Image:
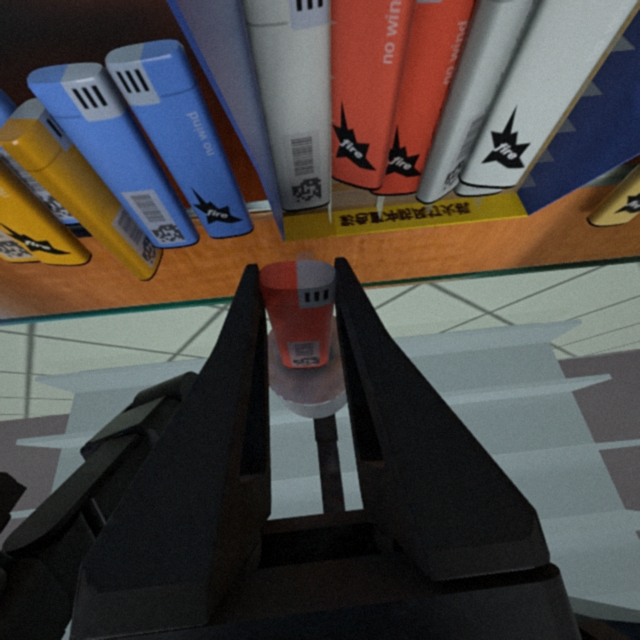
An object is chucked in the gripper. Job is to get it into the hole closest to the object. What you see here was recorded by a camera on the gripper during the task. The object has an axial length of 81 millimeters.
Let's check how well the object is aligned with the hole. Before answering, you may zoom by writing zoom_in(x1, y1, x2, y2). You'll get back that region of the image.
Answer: zoom_in(230, 250, 370, 390)
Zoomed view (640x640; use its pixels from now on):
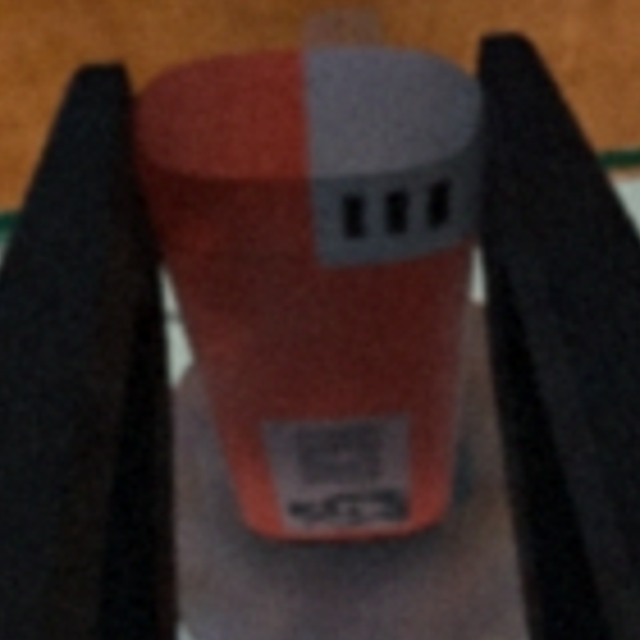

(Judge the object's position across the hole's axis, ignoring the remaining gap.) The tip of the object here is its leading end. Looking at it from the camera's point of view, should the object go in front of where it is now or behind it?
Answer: behind

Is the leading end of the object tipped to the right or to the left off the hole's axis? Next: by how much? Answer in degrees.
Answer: left, 3 deg

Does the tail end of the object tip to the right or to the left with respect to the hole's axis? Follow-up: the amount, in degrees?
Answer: right, 3 deg

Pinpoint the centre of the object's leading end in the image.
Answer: (345, 497)

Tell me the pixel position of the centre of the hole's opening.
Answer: (366, 478)

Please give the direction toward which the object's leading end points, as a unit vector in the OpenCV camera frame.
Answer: [-0.01, 0.44, 0.90]

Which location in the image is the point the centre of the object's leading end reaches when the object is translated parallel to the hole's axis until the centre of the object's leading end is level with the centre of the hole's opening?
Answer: (346, 499)

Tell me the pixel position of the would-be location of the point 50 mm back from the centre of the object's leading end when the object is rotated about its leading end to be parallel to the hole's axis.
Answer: (295, 315)

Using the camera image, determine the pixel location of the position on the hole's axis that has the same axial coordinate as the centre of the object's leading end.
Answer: (365, 475)
